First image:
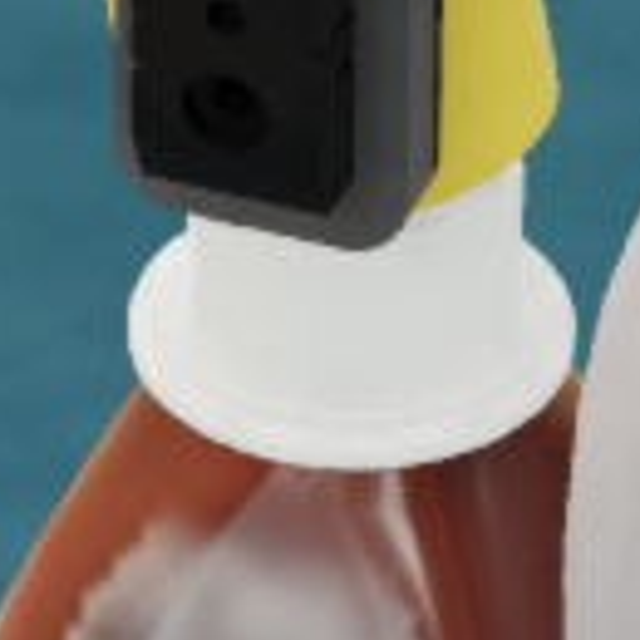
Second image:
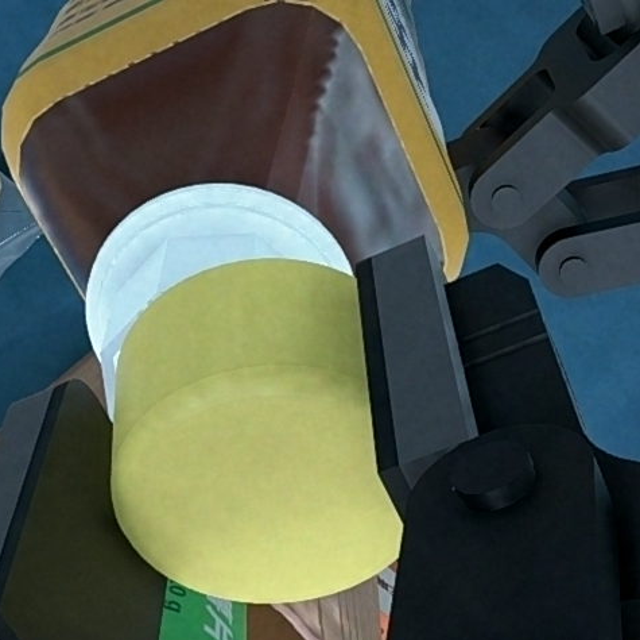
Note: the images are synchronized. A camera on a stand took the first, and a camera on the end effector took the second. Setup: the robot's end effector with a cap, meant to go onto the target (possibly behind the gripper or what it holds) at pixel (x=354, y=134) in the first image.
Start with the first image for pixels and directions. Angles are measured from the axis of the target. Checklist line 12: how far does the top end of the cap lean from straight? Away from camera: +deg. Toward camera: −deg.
4.4°
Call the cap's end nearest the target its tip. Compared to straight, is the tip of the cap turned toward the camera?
Yes
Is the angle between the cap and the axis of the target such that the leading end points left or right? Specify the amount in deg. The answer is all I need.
Right, 9.5 degrees
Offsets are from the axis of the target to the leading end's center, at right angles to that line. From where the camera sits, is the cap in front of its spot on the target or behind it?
in front
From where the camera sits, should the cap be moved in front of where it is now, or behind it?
behind
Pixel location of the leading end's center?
(345, 117)
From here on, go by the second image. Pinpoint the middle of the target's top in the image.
(213, 388)
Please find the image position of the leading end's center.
(266, 382)
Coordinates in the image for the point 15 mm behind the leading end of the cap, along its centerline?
(273, 485)
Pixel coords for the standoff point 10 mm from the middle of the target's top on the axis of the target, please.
(207, 438)
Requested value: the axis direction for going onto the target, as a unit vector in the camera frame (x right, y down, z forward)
[0.06, -0.54, 0.84]
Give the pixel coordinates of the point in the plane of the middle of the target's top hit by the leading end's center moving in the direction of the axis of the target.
(268, 348)
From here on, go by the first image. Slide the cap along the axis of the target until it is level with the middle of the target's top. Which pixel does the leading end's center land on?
(344, 197)
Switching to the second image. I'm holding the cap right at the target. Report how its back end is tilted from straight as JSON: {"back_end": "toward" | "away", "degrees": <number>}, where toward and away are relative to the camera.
{"back_end": "away", "degrees": 9.5}
